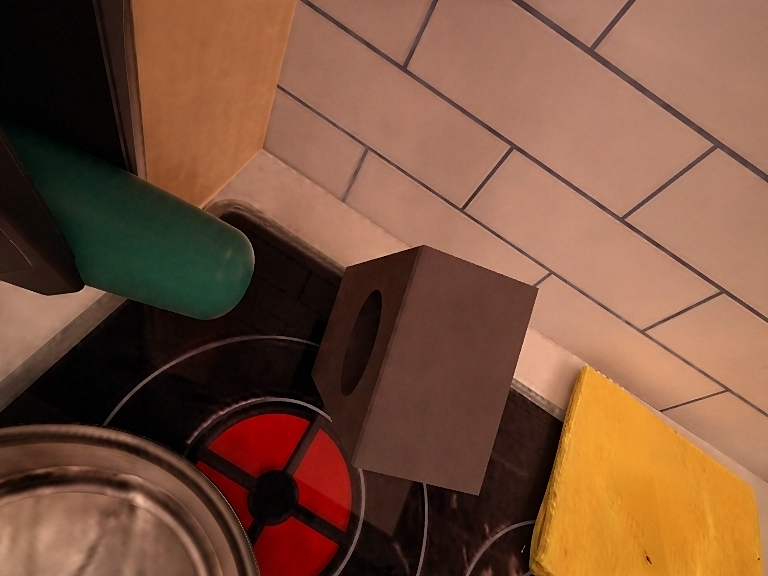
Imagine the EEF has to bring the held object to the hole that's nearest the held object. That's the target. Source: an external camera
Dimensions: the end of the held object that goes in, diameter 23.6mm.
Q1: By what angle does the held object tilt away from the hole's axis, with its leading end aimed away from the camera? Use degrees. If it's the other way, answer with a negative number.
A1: 6.7
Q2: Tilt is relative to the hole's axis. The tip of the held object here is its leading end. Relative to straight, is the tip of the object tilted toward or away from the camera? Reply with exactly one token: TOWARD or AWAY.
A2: AWAY
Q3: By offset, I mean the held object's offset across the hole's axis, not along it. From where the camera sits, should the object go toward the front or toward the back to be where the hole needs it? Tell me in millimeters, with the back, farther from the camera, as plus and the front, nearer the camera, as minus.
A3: -8 mm
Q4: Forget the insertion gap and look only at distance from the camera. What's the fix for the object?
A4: Move it toward the camera.
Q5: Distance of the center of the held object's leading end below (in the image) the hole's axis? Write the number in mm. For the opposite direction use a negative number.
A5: -5
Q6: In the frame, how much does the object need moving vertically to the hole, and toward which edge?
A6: 5 mm, toward the bottom edge
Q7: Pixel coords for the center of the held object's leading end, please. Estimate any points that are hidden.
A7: [248, 285]
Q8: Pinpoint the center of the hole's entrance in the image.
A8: [360, 341]
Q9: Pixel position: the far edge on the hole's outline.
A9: [349, 337]
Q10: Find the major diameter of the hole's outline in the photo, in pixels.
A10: 111
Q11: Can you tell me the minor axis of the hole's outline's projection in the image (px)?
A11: 25
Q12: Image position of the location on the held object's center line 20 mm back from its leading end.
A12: [161, 251]
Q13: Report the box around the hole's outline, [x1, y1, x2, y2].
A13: [340, 289, 381, 396]
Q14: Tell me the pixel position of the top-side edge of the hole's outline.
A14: [376, 289]
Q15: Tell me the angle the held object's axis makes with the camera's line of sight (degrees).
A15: 86.3
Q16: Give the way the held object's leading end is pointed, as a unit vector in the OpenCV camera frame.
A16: [0.86, 0.38, 0.34]
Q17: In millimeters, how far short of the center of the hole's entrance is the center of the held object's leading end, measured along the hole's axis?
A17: 28 mm
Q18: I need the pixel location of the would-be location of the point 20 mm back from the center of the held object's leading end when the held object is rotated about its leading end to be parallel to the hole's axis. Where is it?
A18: [161, 257]
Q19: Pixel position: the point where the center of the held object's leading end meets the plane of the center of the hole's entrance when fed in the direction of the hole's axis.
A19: [358, 320]
